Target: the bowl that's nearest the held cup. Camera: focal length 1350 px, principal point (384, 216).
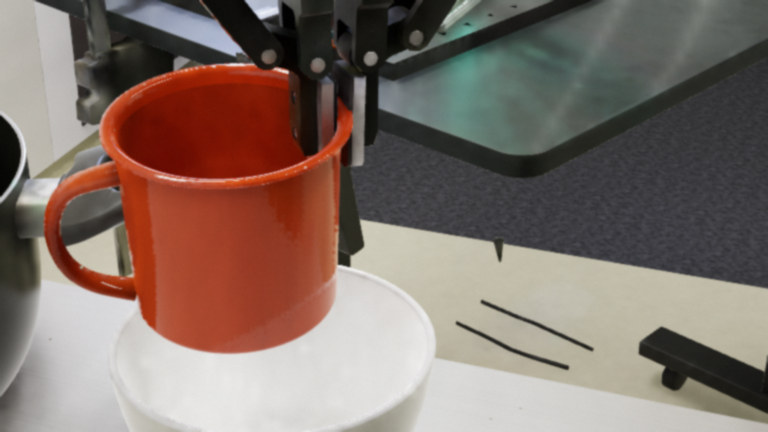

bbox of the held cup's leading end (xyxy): [139, 241, 334, 357]
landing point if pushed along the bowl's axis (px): (240, 337)
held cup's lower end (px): (237, 295)

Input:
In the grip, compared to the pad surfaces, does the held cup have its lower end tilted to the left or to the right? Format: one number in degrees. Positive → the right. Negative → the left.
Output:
2

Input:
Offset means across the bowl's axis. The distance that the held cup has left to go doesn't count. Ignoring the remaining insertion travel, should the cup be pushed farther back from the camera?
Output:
No.

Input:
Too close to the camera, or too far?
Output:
Too far.

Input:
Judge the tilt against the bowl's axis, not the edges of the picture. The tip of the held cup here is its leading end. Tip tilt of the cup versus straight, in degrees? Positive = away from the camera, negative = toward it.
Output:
+5°

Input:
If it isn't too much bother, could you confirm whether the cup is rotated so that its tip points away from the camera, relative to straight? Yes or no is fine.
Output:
Yes
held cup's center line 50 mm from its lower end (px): (231, 188)
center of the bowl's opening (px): (273, 338)
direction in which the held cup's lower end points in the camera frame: [-0.01, 0.84, 0.54]
